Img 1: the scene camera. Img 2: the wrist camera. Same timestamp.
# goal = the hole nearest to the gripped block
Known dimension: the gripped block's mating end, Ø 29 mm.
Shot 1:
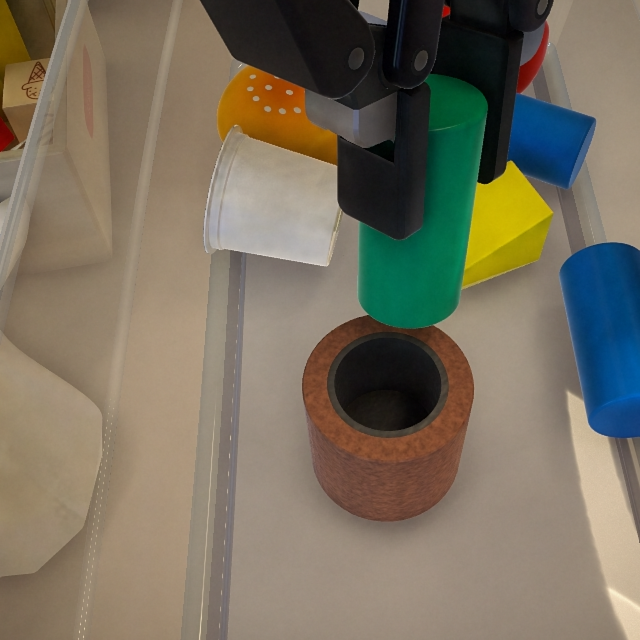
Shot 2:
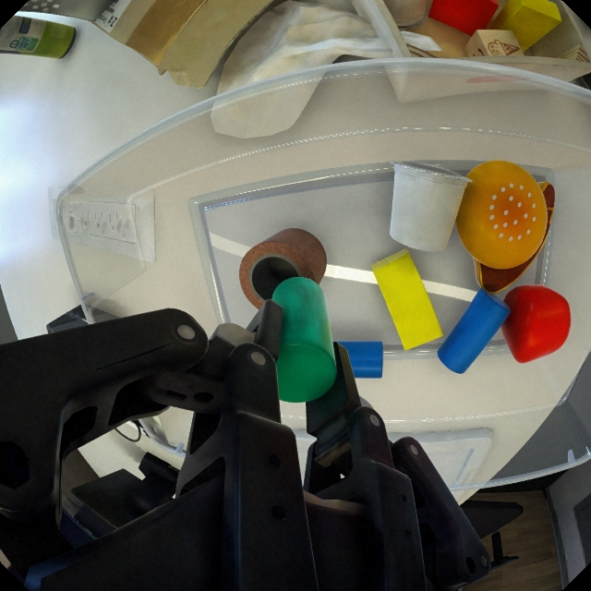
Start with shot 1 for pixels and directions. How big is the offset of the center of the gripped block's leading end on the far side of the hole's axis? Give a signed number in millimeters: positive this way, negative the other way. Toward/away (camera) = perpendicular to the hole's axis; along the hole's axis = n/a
18.7
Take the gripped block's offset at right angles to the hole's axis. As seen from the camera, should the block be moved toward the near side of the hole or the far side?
near
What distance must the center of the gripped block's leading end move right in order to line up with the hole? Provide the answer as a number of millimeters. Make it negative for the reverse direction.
-4.6
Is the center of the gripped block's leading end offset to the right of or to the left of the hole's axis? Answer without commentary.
right
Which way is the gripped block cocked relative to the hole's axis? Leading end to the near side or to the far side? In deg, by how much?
14.1° to the near side
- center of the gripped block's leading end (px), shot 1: [408, 296]
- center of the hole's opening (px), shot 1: [387, 382]
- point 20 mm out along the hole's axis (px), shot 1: [388, 344]
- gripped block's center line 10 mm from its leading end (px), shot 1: [410, 267]
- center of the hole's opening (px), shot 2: [275, 281]
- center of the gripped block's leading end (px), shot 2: [298, 301]
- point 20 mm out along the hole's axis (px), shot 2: [263, 294]
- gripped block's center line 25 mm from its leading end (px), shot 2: [298, 324]
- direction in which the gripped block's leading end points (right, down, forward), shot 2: [0.01, -0.40, 0.91]
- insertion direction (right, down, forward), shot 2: [0.26, -0.39, 0.88]
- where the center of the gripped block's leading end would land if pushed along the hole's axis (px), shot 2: [305, 289]
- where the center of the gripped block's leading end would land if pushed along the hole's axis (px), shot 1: [406, 328]
